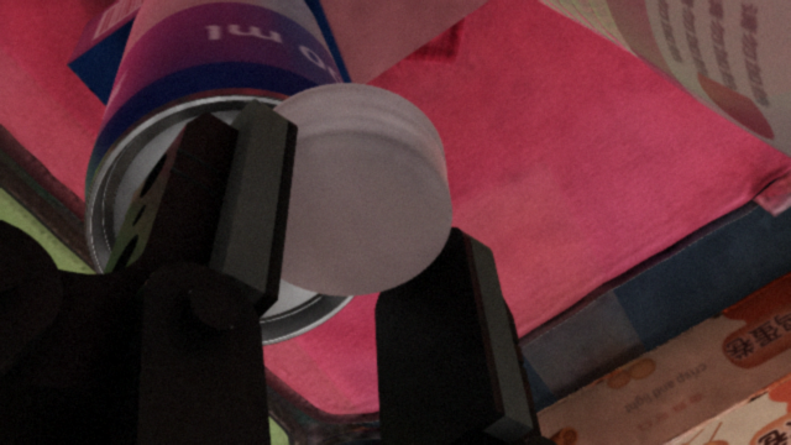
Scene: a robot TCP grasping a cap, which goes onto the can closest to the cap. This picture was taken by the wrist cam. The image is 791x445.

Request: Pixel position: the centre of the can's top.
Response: (241, 226)
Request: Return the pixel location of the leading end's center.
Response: (347, 167)
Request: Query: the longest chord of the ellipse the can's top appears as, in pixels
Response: 251 px
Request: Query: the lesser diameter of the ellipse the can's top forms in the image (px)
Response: 213 px
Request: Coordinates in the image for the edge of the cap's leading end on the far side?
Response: (359, 238)
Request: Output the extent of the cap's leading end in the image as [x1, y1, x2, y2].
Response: [248, 82, 444, 239]
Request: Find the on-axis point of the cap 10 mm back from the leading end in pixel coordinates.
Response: (347, 206)
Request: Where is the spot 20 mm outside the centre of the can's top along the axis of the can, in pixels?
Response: (246, 291)
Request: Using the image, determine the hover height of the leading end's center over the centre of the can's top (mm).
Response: 6 mm
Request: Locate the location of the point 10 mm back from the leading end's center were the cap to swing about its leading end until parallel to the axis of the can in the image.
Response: (357, 195)
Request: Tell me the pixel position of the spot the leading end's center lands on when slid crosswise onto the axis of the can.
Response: (242, 243)
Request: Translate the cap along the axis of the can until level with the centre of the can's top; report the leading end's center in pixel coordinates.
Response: (342, 153)
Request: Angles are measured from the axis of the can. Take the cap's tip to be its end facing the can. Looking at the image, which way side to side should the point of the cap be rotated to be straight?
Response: Left
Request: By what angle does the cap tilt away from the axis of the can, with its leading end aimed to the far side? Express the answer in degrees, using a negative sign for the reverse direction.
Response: -10.3
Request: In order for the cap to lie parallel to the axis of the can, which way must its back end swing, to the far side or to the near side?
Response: Near side
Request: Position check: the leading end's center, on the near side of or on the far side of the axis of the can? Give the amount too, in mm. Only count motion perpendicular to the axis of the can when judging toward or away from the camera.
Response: Near side, 10 mm
